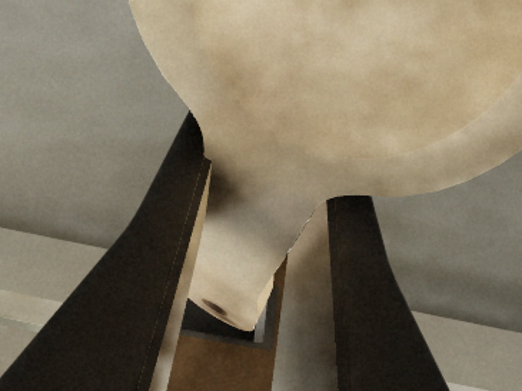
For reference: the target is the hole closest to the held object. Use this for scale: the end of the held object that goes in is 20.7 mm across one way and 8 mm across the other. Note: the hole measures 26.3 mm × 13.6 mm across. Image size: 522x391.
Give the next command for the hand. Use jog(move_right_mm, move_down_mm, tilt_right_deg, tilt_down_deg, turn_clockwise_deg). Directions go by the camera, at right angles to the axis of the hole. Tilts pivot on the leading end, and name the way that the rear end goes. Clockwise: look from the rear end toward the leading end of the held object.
jog(0.1, -0.2, -1, 0, -21)
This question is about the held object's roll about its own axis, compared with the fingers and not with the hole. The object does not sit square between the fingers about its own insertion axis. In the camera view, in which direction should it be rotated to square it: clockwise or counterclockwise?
Counterclockwise
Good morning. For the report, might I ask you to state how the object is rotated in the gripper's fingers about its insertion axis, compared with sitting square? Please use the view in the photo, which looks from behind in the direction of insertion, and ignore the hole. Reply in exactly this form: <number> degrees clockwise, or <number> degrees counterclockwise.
20 degrees clockwise
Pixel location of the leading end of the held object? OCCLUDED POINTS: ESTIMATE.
(220, 300)
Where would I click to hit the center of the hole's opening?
(218, 308)
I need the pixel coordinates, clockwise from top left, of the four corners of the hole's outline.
(176, 274), (268, 290), (262, 343), (166, 326)
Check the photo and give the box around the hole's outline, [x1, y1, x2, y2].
[166, 274, 268, 343]
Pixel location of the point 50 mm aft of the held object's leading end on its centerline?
(237, 247)
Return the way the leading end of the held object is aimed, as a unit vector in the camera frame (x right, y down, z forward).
[-0.07, 0.56, 0.83]
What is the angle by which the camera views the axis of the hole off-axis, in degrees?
10°
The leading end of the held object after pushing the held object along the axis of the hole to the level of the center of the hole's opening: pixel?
(218, 308)
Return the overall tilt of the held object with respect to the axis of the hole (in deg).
1°
